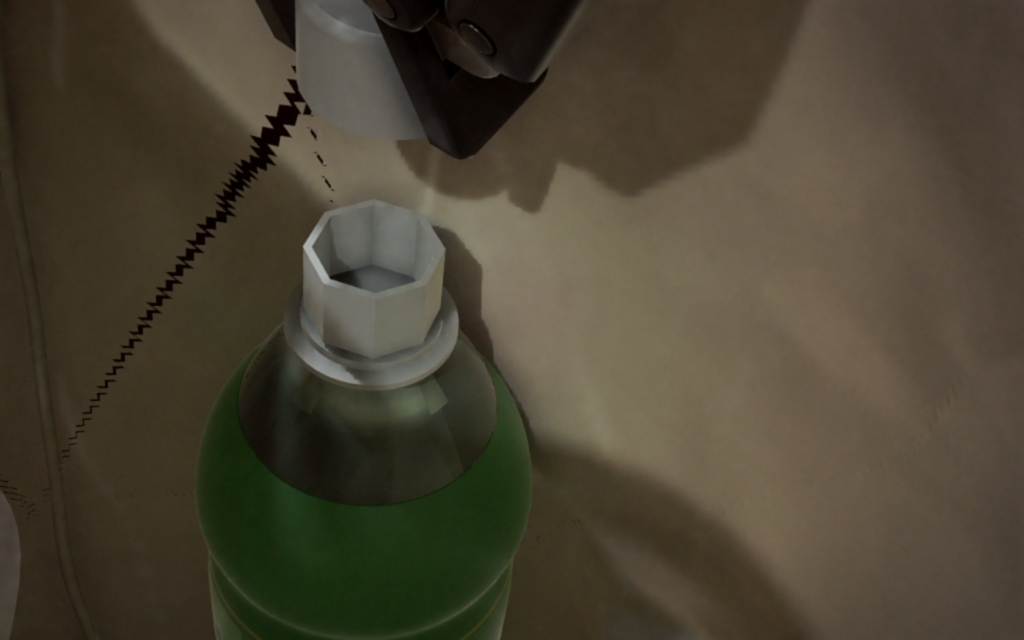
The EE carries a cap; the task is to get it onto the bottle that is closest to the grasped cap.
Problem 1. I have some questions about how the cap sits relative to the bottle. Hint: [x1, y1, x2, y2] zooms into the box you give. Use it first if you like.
[160, 0, 630, 470]
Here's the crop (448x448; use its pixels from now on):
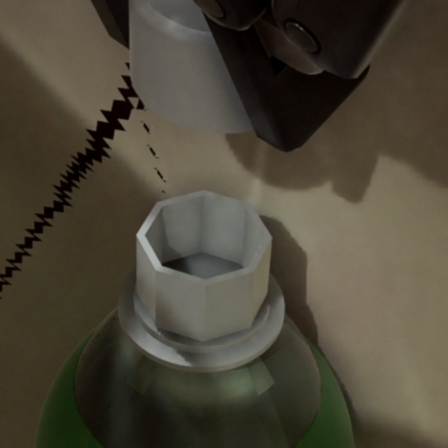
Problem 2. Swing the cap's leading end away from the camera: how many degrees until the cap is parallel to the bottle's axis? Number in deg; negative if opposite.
-2
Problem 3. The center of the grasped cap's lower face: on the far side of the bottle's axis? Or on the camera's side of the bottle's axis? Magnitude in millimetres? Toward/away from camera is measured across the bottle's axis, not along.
Far side, 4.1 mm
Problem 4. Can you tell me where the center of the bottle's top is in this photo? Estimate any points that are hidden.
(205, 235)
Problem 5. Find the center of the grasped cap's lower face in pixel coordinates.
(220, 72)
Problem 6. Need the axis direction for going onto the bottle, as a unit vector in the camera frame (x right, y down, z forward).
[-0.10, 0.67, 0.74]
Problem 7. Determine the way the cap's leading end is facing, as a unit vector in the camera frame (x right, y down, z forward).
[-0.10, 0.65, 0.75]
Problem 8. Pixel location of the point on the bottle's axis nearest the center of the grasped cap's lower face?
(211, 87)
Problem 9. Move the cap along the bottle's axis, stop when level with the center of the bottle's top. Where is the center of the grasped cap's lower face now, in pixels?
(213, 220)
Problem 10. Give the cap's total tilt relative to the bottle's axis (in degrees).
2°
